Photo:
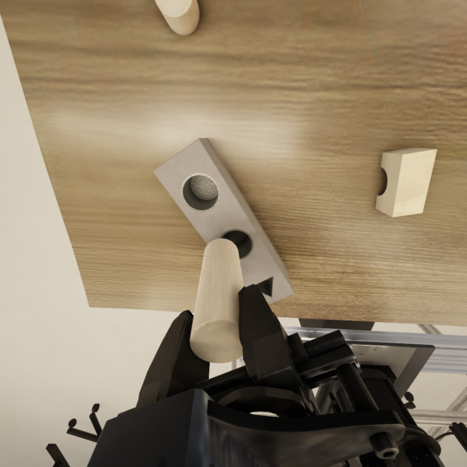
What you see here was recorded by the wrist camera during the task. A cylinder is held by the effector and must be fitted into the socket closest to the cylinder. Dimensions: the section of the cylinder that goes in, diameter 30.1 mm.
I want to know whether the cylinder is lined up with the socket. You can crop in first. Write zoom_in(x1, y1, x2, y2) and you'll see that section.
zoom_in(120, 220, 300, 400)
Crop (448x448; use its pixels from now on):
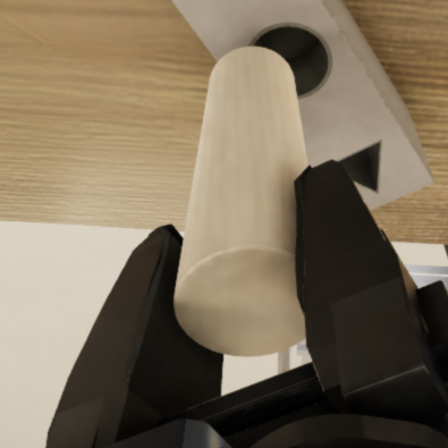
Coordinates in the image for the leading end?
(252, 83)
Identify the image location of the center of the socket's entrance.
(288, 62)
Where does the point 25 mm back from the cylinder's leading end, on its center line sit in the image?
(252, 123)
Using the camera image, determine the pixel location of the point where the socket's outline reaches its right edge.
(328, 65)
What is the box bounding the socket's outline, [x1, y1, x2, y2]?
[249, 26, 328, 96]
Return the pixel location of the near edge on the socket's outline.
(291, 26)
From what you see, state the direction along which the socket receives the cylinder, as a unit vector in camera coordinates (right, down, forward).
[0.02, -0.42, 0.91]
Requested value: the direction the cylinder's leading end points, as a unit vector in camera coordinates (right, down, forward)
[-0.06, -0.39, 0.92]
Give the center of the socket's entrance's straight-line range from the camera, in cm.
20.1 cm
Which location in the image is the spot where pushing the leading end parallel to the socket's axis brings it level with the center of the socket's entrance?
(255, 58)
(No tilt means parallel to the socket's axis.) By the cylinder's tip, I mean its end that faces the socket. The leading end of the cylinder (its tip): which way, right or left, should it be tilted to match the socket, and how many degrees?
Right, 4.1°
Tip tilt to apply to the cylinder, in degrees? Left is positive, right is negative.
-4.1°
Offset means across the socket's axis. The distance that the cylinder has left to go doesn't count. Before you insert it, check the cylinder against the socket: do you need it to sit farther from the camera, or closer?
Farther
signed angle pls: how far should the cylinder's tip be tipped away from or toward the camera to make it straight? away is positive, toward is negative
-1.9°
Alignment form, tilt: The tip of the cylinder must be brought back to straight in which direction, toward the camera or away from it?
The tip must be brought back 1.9° toward the camera.
